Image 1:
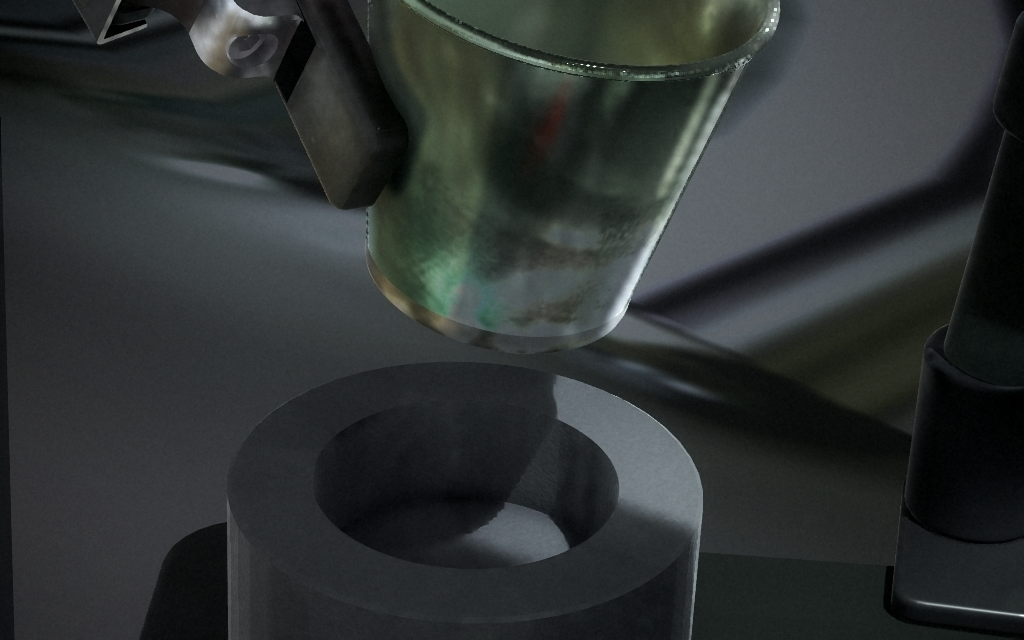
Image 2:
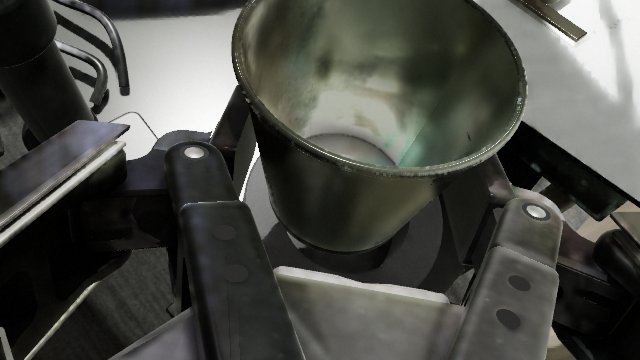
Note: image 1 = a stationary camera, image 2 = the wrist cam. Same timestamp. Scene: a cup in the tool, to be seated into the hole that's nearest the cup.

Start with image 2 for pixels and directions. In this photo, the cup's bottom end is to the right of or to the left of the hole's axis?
Left
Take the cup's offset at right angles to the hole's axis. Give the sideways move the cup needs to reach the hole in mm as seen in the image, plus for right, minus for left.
+11.9 mm
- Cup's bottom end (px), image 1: [495, 278]
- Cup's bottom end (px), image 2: [338, 193]
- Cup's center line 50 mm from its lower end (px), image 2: [369, 90]
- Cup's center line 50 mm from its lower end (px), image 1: [556, 31]
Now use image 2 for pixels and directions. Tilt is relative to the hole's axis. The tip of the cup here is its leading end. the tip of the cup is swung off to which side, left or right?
right
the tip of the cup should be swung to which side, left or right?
left
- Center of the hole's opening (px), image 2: [346, 207]
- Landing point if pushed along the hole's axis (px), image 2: [318, 224]
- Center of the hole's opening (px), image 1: [465, 480]
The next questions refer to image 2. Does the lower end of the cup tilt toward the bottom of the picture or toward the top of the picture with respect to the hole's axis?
Down
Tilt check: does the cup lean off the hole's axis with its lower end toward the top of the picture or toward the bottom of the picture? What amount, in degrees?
Down, 10 degrees
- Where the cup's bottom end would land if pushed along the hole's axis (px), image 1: [488, 439]
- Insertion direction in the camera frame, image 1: [-0.04, 0.87, 0.49]
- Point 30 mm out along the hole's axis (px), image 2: [368, 178]
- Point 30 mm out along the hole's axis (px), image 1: [471, 333]
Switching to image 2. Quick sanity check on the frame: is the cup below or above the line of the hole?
Below
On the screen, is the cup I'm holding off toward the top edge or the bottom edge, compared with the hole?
bottom
